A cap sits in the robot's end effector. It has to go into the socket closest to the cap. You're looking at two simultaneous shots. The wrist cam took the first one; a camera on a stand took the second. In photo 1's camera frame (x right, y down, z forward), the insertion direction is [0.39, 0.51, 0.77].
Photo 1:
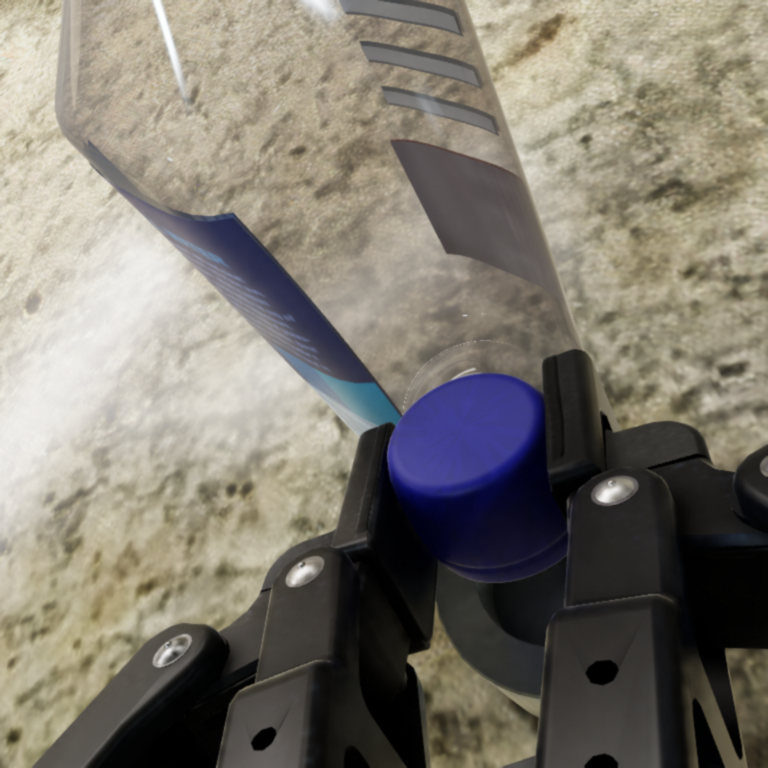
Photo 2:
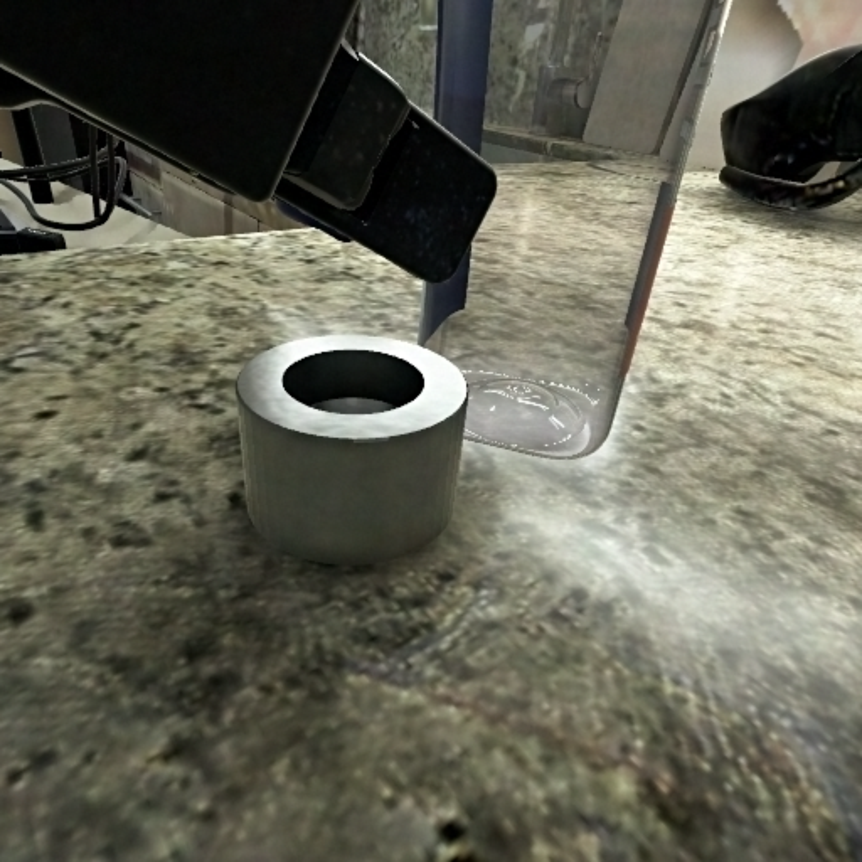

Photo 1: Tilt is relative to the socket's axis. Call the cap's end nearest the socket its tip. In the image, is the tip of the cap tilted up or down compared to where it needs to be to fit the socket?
down
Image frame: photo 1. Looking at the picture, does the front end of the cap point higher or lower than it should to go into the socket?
lower
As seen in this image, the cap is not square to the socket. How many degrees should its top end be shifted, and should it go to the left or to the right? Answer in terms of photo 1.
2 degrees, to the right
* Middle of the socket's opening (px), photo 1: (549, 566)
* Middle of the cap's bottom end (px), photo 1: (511, 512)
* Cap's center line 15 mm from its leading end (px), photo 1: (482, 456)
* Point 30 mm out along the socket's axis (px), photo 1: (511, 510)
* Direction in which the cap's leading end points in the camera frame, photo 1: [0.41, 0.71, 0.58]
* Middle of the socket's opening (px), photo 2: (354, 378)
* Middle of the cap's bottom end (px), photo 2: (350, 232)
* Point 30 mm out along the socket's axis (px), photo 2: (356, 244)
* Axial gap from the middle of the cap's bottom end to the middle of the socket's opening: 32 mm
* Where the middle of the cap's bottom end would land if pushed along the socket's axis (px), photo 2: (348, 380)
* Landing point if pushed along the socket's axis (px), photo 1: (553, 574)
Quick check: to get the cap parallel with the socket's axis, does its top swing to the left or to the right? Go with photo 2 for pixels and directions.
Left
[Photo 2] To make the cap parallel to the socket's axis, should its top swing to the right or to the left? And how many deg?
14 degrees left
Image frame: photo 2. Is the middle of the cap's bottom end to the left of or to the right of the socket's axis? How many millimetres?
1 mm left
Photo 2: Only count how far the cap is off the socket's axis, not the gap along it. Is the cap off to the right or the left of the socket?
It's off to the left.
